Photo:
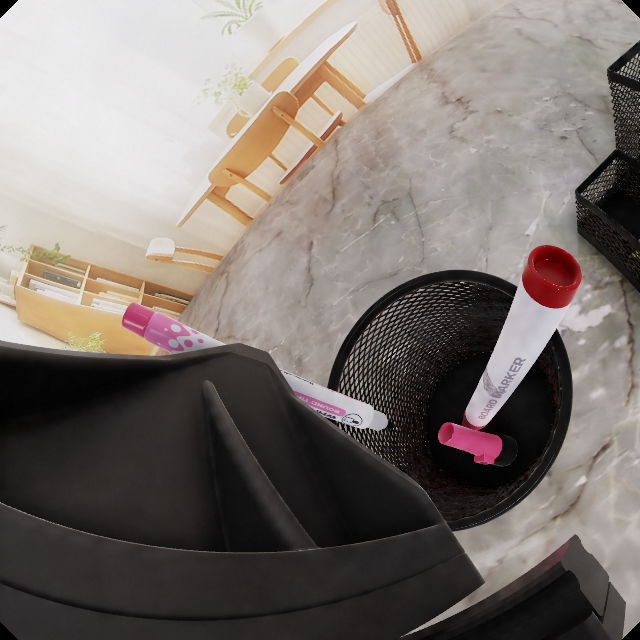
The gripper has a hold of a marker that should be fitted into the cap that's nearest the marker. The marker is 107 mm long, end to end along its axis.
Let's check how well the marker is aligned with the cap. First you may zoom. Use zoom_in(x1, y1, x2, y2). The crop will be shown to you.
zoom_in(310, 380, 460, 530)
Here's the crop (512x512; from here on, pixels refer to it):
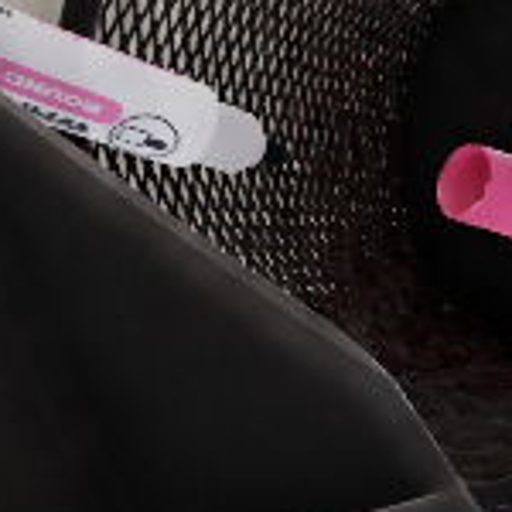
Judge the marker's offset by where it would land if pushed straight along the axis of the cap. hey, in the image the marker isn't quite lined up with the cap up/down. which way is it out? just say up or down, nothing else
down
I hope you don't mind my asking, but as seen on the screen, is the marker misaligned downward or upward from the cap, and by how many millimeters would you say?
Downward, 4.5 mm
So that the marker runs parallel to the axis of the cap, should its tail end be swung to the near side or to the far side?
far side
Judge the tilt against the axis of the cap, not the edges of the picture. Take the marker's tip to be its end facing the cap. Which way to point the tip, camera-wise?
Toward the camera.
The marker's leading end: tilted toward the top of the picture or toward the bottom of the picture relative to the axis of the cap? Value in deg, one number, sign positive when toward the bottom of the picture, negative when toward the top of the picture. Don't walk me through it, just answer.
0
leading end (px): (288, 159)
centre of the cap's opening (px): (463, 180)
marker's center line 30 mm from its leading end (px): (80, 86)
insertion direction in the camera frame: [0.89, 0.41, 0.19]
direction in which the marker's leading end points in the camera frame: [0.85, 0.43, 0.32]
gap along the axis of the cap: 28.0 mm
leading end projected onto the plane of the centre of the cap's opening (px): (453, 212)
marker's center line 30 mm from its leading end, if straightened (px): (66, 80)
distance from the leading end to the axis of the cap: 4.5 mm
